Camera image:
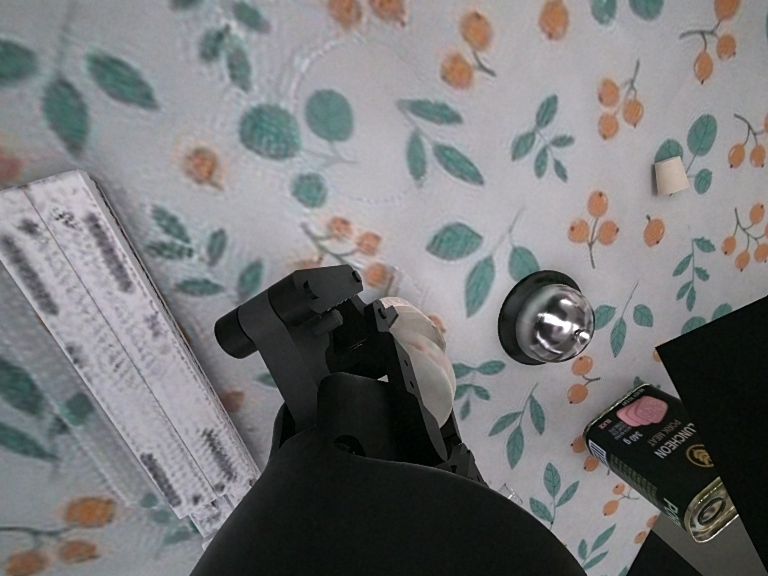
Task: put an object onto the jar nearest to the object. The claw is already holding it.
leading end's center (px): (400, 377)
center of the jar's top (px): (409, 353)
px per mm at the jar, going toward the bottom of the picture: 1.5
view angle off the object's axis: 37°
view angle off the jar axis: 31°
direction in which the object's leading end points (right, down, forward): [0.30, -0.32, 0.90]
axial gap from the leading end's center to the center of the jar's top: 31.5 mm
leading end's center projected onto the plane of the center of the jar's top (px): (384, 351)
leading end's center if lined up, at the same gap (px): (429, 378)
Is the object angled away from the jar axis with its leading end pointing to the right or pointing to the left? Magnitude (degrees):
32° right
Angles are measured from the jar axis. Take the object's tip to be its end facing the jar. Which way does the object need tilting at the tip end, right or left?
Left
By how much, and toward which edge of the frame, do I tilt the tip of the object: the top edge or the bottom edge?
6° toward the bottom edge
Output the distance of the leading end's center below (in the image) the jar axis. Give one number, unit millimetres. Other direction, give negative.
-2.9
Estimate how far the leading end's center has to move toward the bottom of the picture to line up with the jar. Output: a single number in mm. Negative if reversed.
2.9
